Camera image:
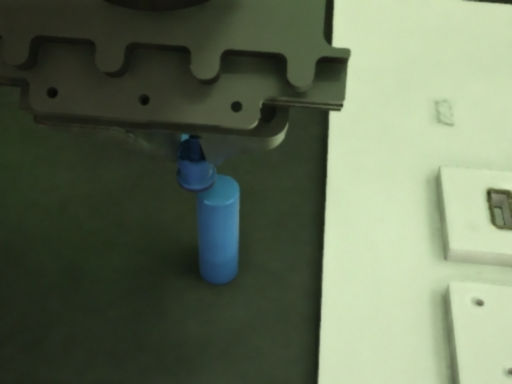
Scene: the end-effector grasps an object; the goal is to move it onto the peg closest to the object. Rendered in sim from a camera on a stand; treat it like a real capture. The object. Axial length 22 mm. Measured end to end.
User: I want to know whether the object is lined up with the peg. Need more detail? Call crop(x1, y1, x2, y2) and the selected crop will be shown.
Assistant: crop(130, 90, 290, 250)
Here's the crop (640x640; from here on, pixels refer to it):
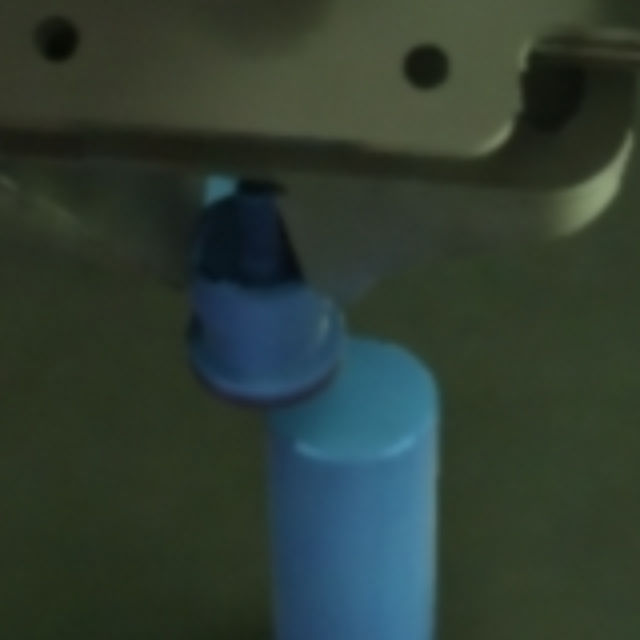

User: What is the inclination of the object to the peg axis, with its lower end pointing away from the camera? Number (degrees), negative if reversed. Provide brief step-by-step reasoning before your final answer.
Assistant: If it were straight, the object would be seen about 45° from end-on
It's seen about 40° from end-on
Its top leans 45 - 40 = 5° nearer to the camera, so its lower end points further from the camera
So: 5

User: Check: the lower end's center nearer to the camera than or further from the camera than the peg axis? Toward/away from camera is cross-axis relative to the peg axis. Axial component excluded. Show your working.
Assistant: Lower end at (266, 352), peg at (351, 395)
Gap along the axis ≈ 4.7 mm
Pushed straight on, it lands at (268, 388)
Its miss has a component of 8.8 px further from the camera
Scale that way ≈ 7.82 px/mm
Offset = 8.8 / 7.82 = 1.1 mm
So: Further

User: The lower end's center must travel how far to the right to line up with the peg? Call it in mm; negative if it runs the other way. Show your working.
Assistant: Lower end at (266, 352), peg at (351, 395)
Gap along the axis ≈ 4.7 mm
Pushed straight on, it lands at (268, 388)
Its miss has a component of 82.8 px to the left
Scale that way ≈ 10.88 px/mm
Offset = 82.8 / 10.88 = 7.6 mm
So: 7.6

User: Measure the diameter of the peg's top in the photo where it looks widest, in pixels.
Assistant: 174

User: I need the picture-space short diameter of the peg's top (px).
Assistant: 124

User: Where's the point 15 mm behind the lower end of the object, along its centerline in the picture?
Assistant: (259, 241)

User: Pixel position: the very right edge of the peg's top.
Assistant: (438, 392)

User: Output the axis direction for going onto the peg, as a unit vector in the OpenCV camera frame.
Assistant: [-0.03, 0.69, 0.72]

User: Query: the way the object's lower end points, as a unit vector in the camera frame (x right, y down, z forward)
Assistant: [-0.03, 0.63, 0.78]

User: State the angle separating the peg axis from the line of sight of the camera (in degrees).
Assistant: 44
